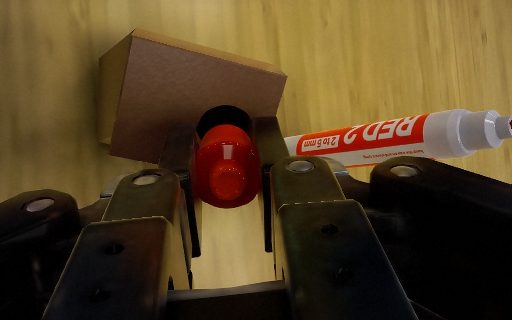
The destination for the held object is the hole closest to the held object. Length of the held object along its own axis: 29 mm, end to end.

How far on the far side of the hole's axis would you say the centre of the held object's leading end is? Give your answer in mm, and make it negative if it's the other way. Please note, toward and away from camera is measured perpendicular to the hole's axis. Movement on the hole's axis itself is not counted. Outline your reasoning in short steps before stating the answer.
Leading end at (226, 149), hole at (225, 133)
Gap along the axis ≈ 3.5 mm
Pushed straight in, it lands at (225, 145)
Its miss has a component of 10.9 px away from the camera
Scale that way ≈ 3.1 px/mm
Offset = 10.9 / 3.1 = 3.5 mm
Final answer: 3.5

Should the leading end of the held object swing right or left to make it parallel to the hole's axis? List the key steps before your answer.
Leading end at (226, 149)
20 mm back along its center line: (227, 171)
If it were straight, that would be at (234, 175)
The difference has a component of 5.5 px left
At about 3.88 px/mm, that's 5.5 / 3.88 = 1.4 mm
Its tail end leans asin(1.4 / 20) = 4° that way, so its leading end points right
Final answer: Left

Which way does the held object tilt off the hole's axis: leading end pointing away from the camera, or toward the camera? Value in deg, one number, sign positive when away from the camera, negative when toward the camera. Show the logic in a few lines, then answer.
If it were straight, the held object would be seen about 21° from end-on
It's seen about 17° from end-on
Its tail end leans 21 - 17 = 4° toward the camera, so its leading end points away from the camera
Final answer: 4
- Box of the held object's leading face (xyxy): [200, 123, 252, 173]
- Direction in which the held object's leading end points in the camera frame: [-0.07, -0.32, 0.95]
